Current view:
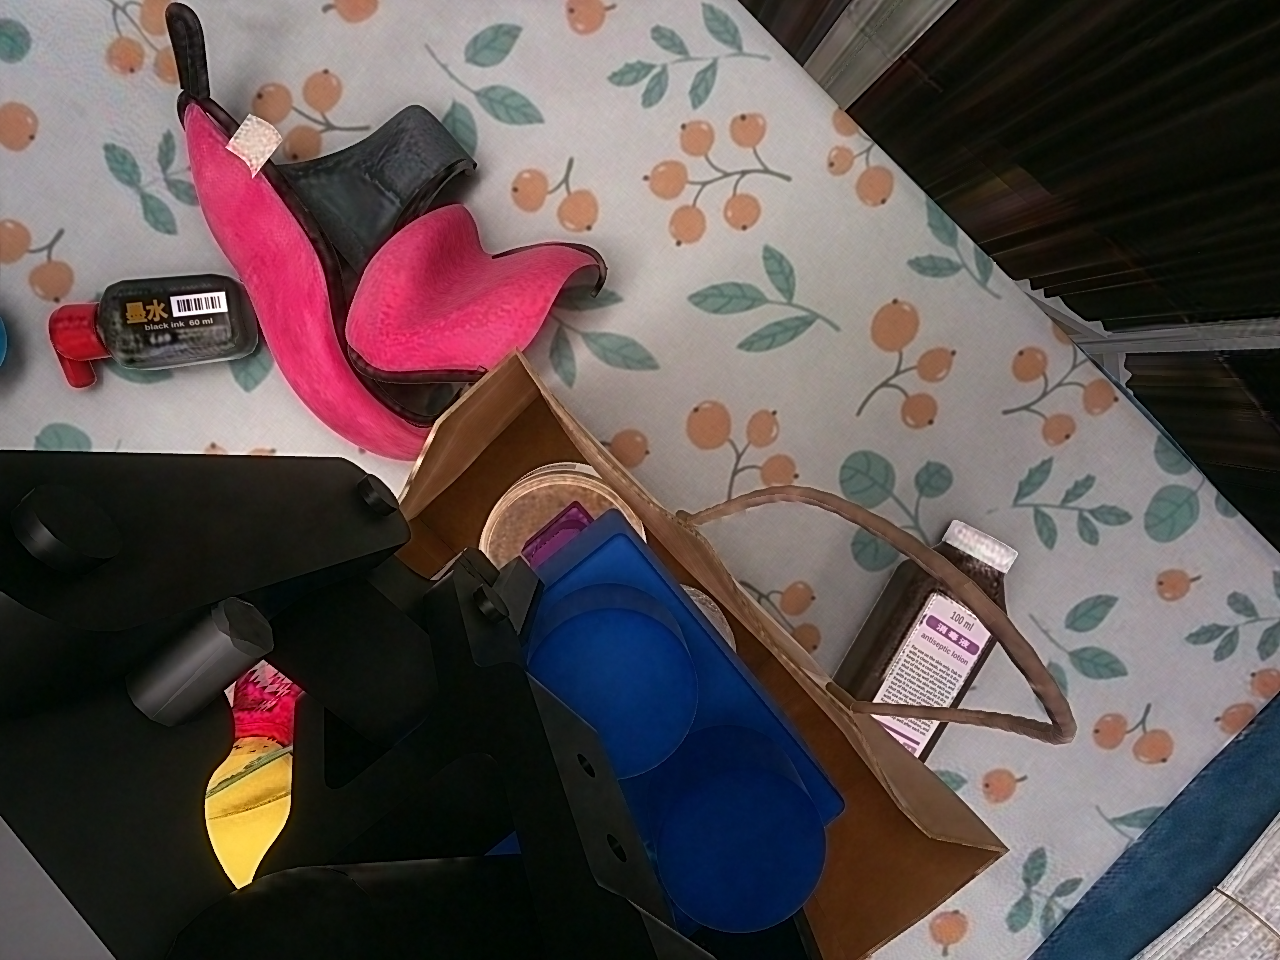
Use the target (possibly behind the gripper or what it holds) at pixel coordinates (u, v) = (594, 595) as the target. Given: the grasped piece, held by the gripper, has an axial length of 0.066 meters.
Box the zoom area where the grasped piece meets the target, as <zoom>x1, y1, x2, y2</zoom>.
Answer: <zoom>260, 340, 870, 950</zoom>
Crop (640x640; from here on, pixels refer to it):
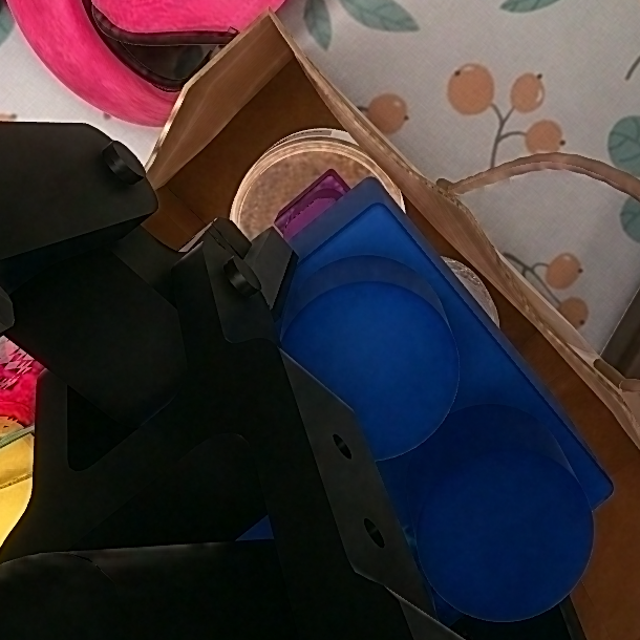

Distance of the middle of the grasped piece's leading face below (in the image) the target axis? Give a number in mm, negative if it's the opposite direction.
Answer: -15.2

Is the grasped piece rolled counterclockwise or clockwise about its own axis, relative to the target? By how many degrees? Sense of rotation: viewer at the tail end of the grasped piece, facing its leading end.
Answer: Clockwise, 1 degree

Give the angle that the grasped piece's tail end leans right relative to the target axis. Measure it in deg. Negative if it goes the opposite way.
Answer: 1

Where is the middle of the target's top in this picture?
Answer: [351, 268]

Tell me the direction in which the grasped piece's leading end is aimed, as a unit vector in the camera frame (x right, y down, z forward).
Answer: [-0.07, -0.08, 0.99]

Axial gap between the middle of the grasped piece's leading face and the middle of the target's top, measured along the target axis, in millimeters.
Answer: Unclear when looking along the axis: about 131 to 165 mm. A side view would settle it.

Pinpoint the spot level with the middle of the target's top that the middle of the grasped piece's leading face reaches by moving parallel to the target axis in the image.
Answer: [352, 229]

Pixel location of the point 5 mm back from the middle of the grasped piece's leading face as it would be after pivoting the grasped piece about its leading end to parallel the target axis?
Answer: [348, 400]
